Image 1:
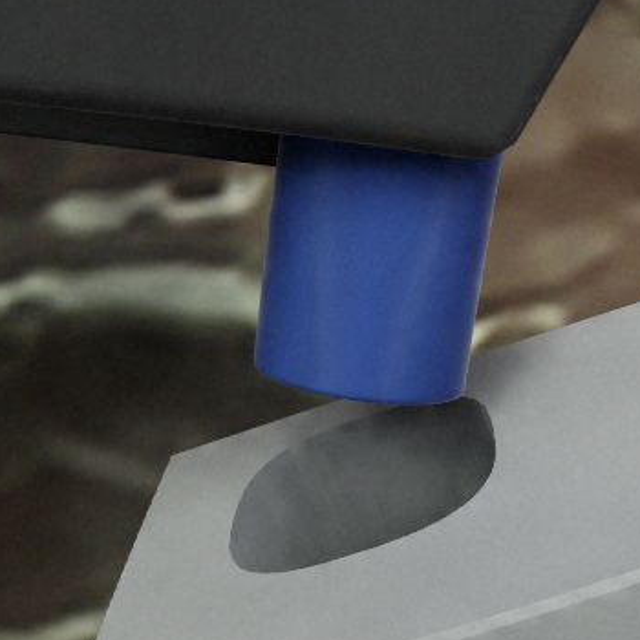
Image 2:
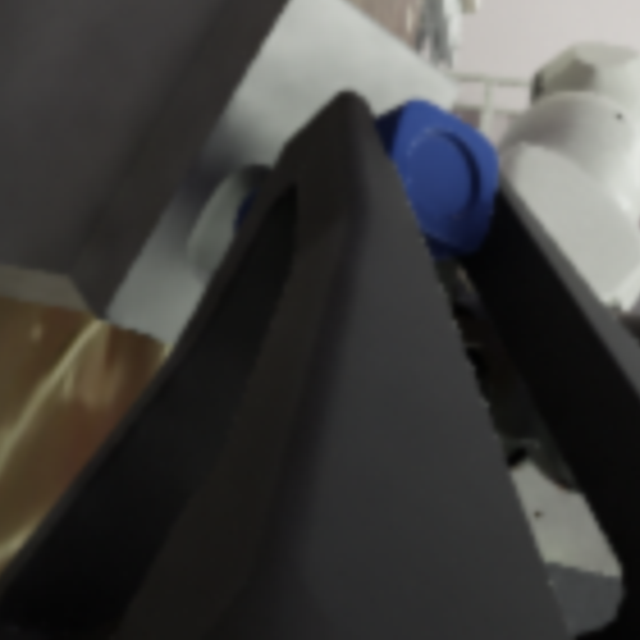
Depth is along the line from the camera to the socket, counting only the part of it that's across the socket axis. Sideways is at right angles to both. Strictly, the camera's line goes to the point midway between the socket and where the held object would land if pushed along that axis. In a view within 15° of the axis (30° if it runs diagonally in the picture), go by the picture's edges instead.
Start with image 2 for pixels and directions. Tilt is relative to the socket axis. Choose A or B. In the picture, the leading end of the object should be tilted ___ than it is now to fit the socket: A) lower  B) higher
B
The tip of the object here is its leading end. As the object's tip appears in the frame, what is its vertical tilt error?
Tip tilted down
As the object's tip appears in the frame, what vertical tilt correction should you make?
Tip tilted up
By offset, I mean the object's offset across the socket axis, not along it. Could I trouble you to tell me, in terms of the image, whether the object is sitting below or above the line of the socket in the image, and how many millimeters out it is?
Above, 2.3 mm
